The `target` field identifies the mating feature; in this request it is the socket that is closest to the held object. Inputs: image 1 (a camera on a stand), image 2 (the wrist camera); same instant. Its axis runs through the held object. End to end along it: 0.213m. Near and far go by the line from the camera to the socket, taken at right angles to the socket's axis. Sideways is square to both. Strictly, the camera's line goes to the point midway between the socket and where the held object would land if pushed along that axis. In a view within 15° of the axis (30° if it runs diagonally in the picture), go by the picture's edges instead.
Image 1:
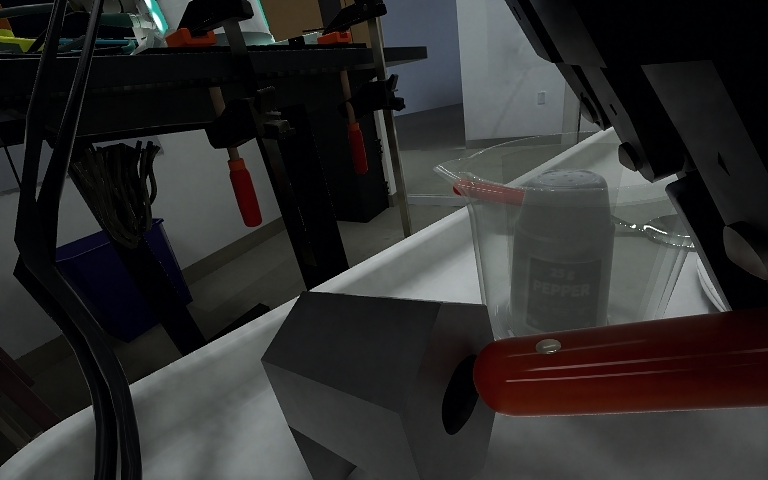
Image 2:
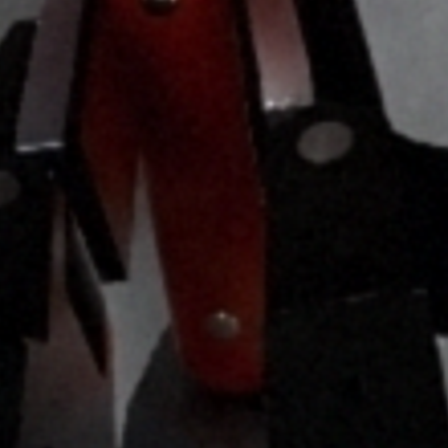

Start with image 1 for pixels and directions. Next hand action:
Swing the held object's back end 16.8° down in the image and 6.4° toward the camera, pivoting on its leading end. Move the held object 3.4 mm down in the image and 1.6 mm toward the camera. Then slide it straight in.
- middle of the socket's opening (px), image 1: [464, 391]
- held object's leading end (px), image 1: [474, 377]
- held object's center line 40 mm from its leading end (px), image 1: [715, 358]
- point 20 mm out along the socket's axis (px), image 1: [568, 421]
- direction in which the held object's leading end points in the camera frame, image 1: [-0.84, 0.27, 0.46]
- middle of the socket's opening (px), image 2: [269, 387]
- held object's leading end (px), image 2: [246, 381]
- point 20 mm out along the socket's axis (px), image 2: [295, 282]
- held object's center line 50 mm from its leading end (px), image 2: [191, 95]
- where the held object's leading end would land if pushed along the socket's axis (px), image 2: [244, 387]
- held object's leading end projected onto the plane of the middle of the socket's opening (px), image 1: [469, 375]
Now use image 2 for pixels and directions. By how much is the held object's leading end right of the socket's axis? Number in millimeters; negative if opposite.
-3.6
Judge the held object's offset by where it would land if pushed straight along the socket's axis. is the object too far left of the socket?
yes
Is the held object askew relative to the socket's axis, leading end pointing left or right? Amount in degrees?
right, 16.6°
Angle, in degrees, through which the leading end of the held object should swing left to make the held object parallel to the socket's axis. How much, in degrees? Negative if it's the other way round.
16.6
